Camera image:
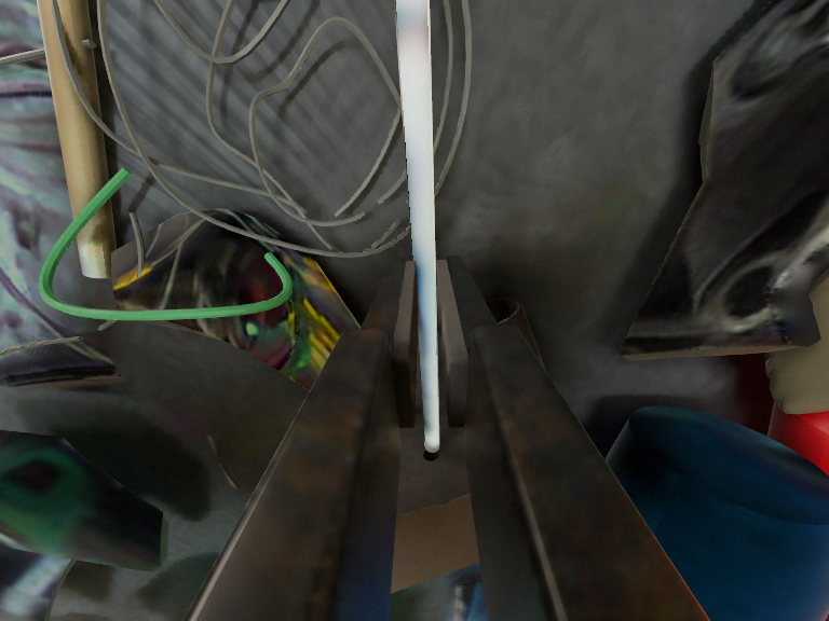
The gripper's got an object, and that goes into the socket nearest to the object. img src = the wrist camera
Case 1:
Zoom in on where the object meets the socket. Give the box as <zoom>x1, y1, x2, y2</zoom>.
<zoom>380, 370, 490, 480</zoom>
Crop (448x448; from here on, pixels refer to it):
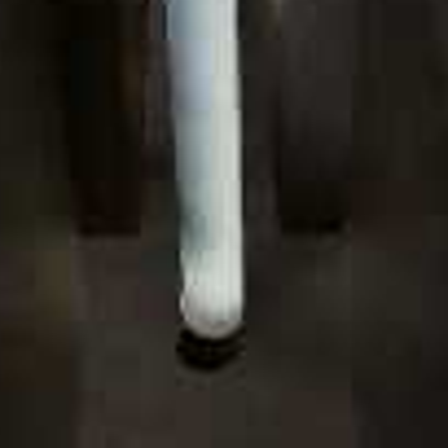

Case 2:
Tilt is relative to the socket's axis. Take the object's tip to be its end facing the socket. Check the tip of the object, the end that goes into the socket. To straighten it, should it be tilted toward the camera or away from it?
Toward the camera

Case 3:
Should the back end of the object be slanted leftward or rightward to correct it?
It should be slanted leftward.

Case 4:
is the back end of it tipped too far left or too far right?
right
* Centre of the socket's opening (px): (208, 345)
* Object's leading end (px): (213, 312)
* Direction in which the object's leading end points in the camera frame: [0.06, 0.86, 0.50]
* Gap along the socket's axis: 0.006 m
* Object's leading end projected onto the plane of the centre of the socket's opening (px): (219, 351)
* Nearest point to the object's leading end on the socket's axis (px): (202, 306)
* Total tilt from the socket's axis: 14°
